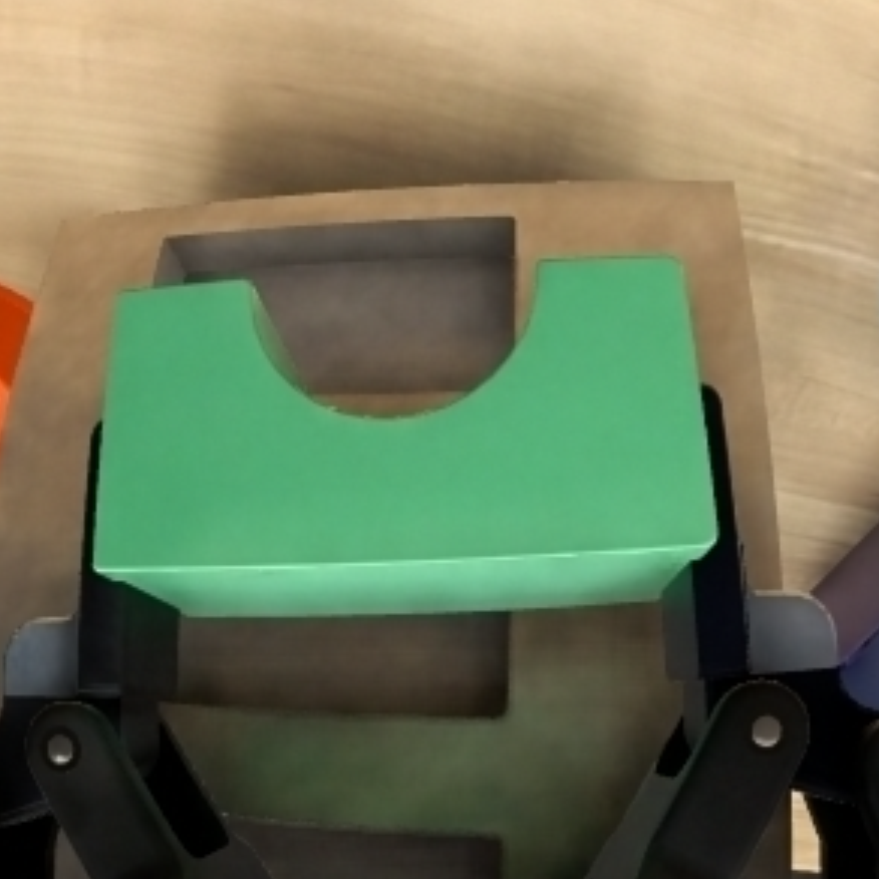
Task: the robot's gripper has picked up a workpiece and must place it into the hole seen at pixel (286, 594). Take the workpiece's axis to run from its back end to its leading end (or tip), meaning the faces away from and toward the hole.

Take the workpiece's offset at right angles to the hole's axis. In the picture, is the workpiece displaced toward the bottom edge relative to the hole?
No
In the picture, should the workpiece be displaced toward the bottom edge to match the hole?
Yes
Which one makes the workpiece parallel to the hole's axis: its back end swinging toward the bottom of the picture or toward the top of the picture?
Up
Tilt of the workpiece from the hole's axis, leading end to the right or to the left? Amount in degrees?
Left, 3°
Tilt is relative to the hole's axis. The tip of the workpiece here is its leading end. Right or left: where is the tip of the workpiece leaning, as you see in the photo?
left
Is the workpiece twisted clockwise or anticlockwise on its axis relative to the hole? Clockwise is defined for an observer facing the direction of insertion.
Anticlockwise
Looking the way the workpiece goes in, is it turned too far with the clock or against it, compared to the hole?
Against it
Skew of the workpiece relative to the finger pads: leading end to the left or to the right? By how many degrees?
Right, 1°
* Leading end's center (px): [419, 493]
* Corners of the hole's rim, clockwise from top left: [108, 485], [513, 484], [507, 720], [75, 694]
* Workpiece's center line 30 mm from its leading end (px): [395, 428]
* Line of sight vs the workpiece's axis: 17°
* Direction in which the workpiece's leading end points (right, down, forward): [0.08, 0.31, 0.95]
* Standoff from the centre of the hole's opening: 13.6 mm
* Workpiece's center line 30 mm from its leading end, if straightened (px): [384, 407]
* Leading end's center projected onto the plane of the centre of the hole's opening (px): [431, 522]
